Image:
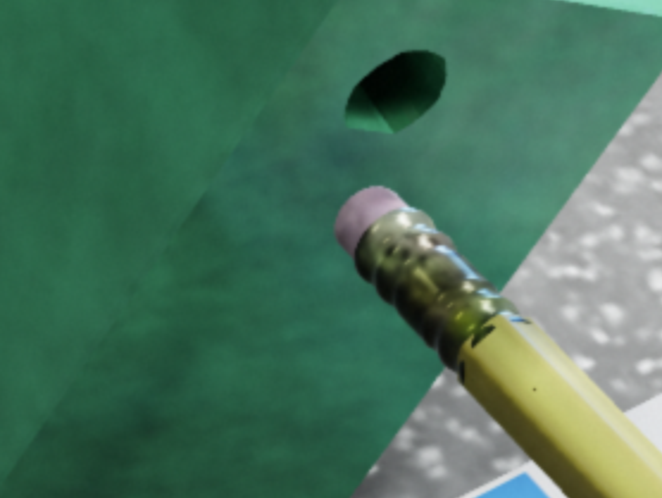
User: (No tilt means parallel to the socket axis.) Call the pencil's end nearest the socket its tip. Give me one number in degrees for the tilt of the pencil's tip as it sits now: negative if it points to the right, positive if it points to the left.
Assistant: +7°
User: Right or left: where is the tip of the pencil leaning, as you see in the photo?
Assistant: left
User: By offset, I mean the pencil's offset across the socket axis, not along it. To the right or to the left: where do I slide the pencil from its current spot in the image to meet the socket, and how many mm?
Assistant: To the right, 8 mm
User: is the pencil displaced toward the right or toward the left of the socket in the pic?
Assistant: toward the left
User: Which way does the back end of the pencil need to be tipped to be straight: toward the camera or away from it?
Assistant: The back end needs to be tipped away from the camera.
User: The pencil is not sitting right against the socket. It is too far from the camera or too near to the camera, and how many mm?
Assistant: Too far from the camera, by 1 mm.
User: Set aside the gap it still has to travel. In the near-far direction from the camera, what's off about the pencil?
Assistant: It's too far from the camera.
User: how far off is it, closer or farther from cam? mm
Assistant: farther, 1 mm
